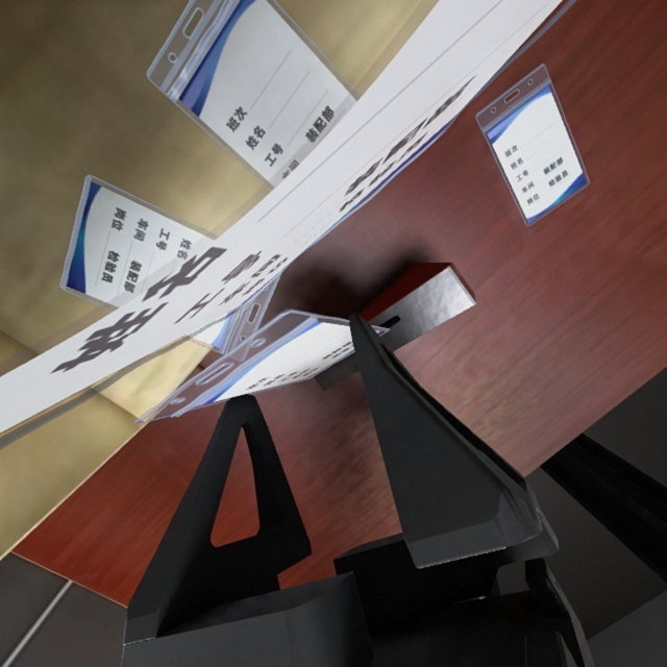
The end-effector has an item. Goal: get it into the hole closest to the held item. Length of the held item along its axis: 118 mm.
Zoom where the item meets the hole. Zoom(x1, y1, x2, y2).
zoom(180, 220, 560, 600)
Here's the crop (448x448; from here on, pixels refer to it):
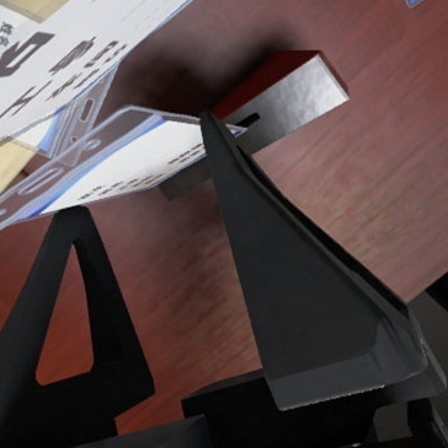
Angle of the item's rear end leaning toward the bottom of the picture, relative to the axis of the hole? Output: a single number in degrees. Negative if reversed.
-18.5
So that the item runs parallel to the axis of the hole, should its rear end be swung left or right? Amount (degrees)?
left, 0.1 degrees
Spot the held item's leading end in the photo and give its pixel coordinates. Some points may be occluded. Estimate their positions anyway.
x=196, y=160
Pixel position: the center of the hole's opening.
x=211, y=145
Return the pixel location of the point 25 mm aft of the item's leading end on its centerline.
x=179, y=162
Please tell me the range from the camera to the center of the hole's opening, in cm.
20.5 cm
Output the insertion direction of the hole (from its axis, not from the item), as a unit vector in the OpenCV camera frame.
[0.43, -0.29, 0.85]
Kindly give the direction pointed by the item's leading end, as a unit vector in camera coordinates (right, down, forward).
[0.41, 0.03, 0.91]
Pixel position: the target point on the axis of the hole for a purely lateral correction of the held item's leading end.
x=195, y=159
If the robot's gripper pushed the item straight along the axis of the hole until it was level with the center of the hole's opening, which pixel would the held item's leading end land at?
x=212, y=145
